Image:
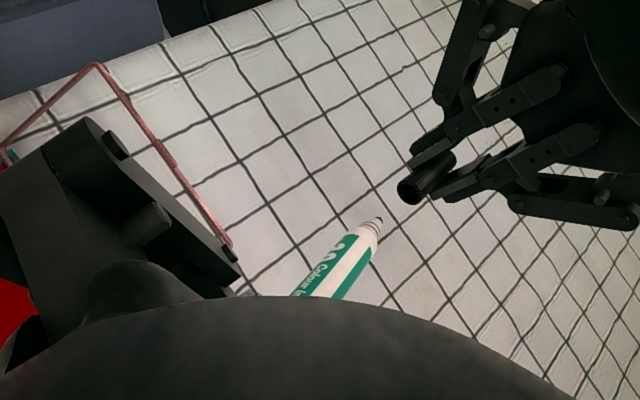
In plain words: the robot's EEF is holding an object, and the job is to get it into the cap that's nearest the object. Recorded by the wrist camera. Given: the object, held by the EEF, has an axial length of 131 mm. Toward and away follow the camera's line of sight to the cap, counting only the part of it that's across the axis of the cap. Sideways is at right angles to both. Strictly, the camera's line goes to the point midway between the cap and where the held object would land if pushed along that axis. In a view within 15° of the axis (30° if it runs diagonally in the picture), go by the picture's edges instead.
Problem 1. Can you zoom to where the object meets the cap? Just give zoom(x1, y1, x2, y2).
zoom(330, 160, 460, 290)
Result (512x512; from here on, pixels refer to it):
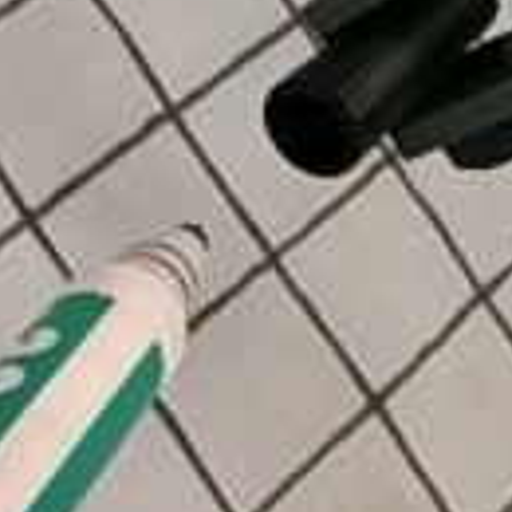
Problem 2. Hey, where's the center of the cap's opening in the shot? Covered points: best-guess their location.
x=309, y=131
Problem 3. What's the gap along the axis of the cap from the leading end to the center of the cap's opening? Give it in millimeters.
31.6 mm
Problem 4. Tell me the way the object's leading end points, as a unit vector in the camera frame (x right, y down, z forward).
[0.39, -0.32, 0.86]
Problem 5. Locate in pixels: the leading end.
x=198, y=230
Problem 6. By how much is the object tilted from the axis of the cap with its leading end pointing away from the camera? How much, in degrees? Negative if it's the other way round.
23.1
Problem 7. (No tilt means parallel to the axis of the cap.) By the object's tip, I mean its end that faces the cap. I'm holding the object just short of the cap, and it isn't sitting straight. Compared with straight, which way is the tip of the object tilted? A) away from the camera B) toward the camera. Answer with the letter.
A
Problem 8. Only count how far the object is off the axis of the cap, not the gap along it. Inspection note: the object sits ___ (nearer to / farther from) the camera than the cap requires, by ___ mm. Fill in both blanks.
Nearer to, 4.8 mm
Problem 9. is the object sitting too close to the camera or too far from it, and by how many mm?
too close to the camera, 4.8 mm
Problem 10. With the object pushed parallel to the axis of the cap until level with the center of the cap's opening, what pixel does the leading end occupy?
x=326, y=114
